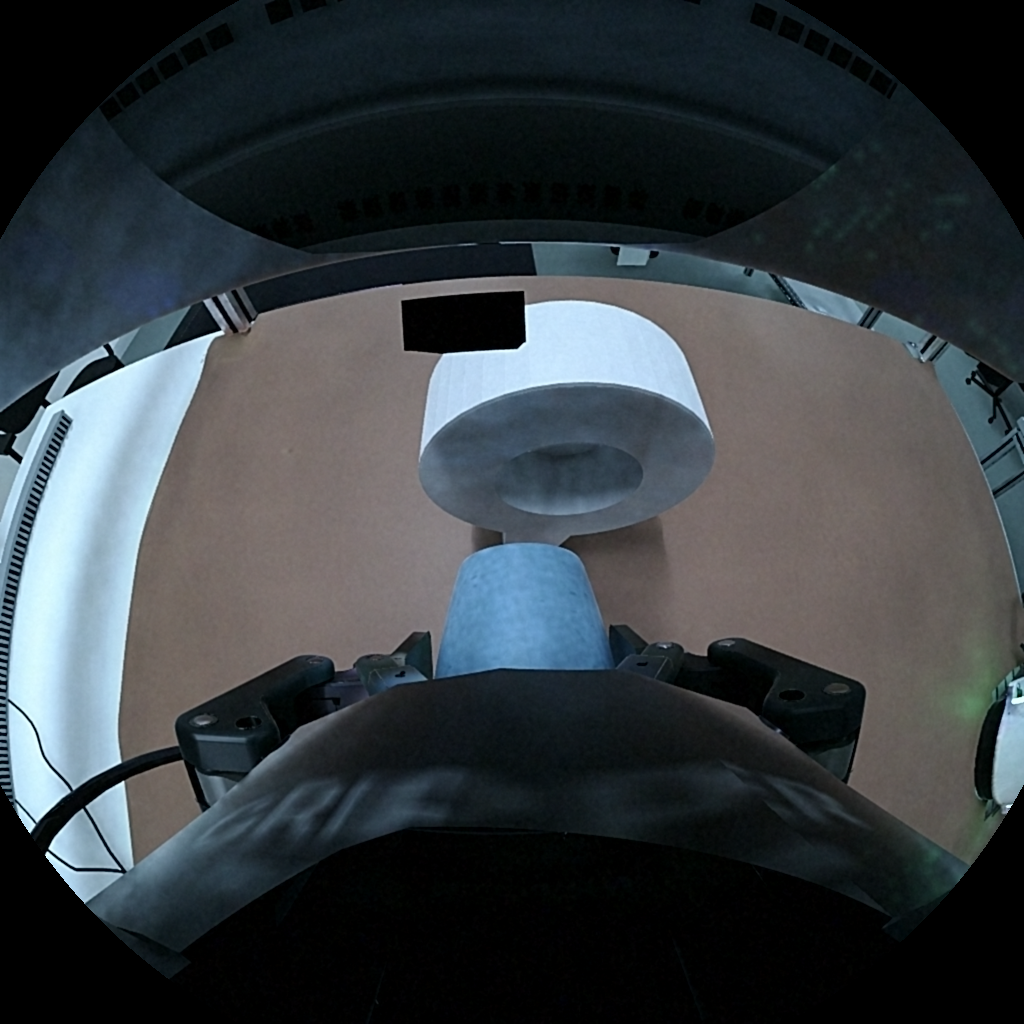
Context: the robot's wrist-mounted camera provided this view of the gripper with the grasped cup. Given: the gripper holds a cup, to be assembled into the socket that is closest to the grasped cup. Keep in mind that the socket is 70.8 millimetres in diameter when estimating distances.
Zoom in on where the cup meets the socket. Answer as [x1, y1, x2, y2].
[240, 290, 700, 750]
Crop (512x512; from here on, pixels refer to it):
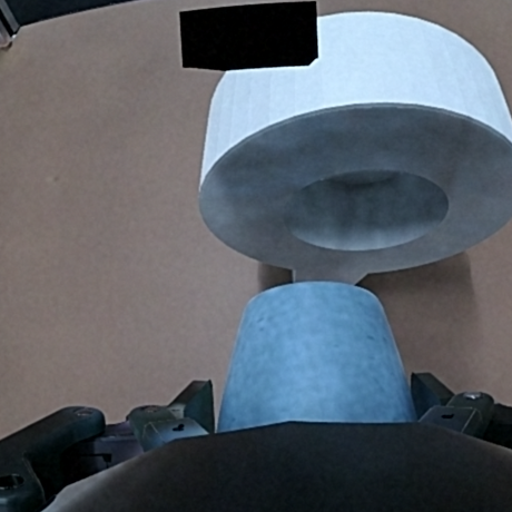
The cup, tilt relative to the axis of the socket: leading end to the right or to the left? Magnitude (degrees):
1° left
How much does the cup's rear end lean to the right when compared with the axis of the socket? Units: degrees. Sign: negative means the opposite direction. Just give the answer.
1
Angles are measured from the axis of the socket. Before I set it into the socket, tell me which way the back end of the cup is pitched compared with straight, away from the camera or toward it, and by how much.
Toward the camera by 7°
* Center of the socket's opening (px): [366, 216]
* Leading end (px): [312, 310]
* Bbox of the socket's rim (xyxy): [282, 169, 448, 250]
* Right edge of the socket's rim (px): [447, 212]
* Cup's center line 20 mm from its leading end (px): [314, 359]
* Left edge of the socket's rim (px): [283, 221]
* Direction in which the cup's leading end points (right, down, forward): [-0.03, -0.85, 0.52]
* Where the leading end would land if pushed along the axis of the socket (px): [310, 217]
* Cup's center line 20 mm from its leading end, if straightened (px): [313, 361]
